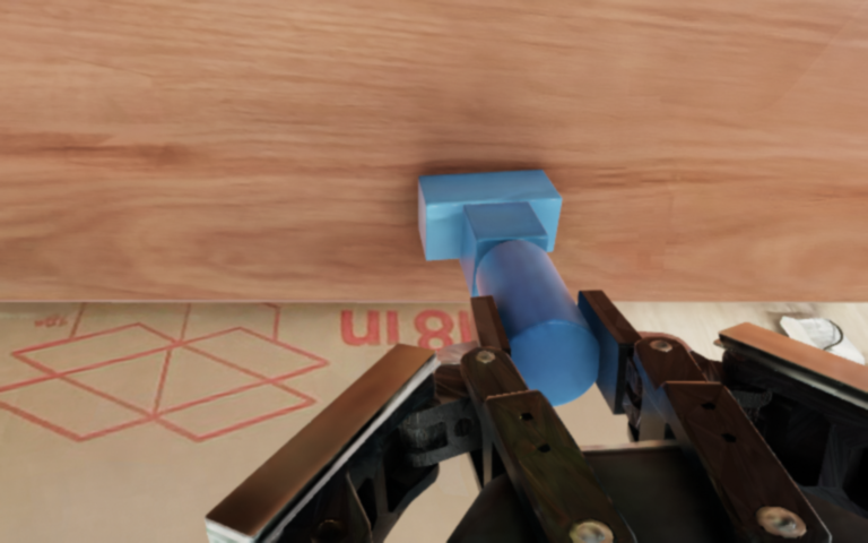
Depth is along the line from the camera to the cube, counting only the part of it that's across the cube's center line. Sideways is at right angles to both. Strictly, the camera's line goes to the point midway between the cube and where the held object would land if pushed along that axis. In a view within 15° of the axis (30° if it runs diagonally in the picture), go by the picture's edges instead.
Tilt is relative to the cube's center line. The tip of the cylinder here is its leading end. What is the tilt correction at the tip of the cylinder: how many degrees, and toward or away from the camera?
13° toward the camera
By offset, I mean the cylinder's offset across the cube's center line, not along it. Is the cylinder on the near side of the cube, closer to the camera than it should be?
Yes
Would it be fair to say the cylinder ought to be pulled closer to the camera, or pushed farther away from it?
pushed
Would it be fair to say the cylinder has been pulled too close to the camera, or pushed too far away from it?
pulled
